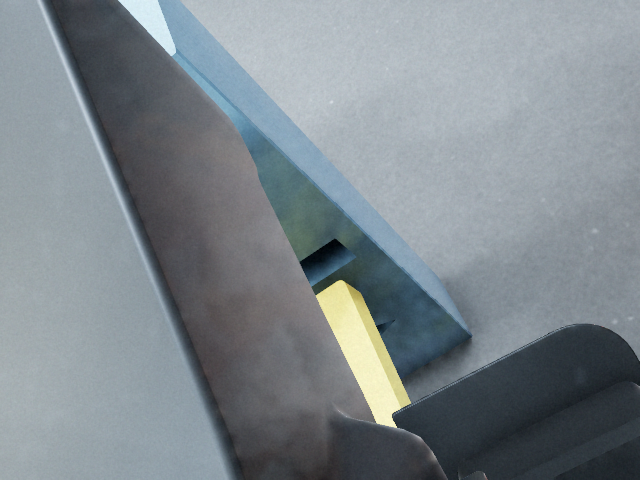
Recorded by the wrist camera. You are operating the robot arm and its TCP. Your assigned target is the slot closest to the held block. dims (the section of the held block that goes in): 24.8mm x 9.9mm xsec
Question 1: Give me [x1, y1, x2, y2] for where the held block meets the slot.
[170, 200, 380, 410]
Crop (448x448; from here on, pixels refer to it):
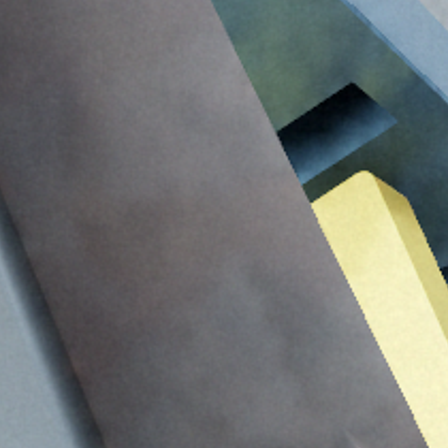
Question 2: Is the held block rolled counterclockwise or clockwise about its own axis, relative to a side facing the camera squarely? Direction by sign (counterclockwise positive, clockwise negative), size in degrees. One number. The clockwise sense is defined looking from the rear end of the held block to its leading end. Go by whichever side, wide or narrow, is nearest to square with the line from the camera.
21
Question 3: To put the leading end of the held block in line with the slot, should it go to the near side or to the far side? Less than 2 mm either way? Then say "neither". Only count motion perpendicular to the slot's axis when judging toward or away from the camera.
Near side
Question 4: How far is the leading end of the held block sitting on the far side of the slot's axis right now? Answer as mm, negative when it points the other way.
13
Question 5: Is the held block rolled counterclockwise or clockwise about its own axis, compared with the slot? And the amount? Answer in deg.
Counterclockwise, 2°
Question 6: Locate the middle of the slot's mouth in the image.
(283, 163)
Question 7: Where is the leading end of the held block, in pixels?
(308, 227)
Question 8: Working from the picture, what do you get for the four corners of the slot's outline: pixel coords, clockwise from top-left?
(165, 205), (352, 81), (398, 121), (221, 237)
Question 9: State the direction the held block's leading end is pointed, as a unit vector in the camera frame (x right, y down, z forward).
[-0.34, -0.76, 0.55]
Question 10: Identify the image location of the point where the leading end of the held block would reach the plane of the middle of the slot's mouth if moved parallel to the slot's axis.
(302, 212)
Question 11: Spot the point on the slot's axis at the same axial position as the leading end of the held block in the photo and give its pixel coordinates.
(290, 178)
